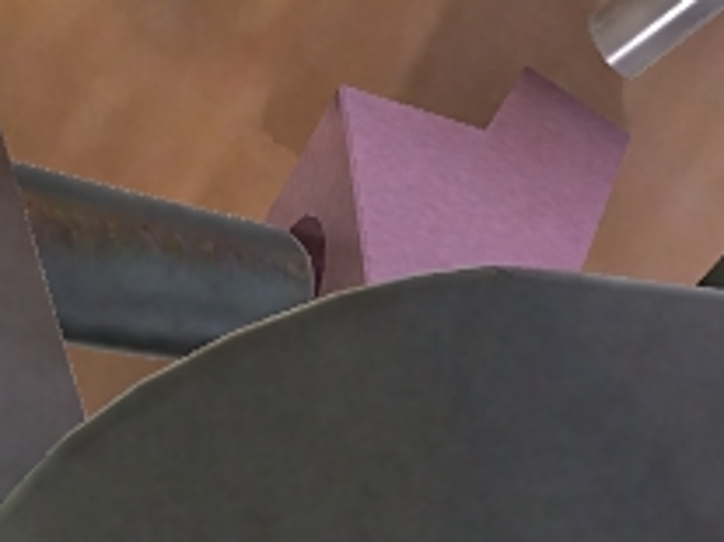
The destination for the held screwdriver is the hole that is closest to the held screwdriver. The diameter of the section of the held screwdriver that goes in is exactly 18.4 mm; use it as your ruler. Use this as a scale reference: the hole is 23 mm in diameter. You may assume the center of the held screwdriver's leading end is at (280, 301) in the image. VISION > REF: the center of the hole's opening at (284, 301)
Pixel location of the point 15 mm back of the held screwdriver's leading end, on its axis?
(174, 282)
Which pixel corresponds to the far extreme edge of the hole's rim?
(257, 294)
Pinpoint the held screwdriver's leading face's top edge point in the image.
(295, 235)
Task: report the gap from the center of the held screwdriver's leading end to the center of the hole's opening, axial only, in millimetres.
1.9
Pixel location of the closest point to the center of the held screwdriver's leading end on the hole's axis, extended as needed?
(270, 297)
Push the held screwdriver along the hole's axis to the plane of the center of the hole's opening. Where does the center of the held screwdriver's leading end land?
(295, 305)
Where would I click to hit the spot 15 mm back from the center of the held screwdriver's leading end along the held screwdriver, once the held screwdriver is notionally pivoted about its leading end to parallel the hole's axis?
(164, 267)
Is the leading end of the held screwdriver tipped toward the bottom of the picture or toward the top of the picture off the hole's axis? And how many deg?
5° up
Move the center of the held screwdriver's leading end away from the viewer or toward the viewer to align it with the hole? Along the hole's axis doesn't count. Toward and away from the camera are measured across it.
away
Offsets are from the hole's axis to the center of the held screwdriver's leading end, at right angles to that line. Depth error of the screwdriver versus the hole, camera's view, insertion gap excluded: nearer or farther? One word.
nearer
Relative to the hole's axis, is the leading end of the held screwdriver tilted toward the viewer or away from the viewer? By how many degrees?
16° away
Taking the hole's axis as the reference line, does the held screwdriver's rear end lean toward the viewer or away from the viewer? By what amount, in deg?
16° toward
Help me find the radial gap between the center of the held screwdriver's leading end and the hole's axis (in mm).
4.3
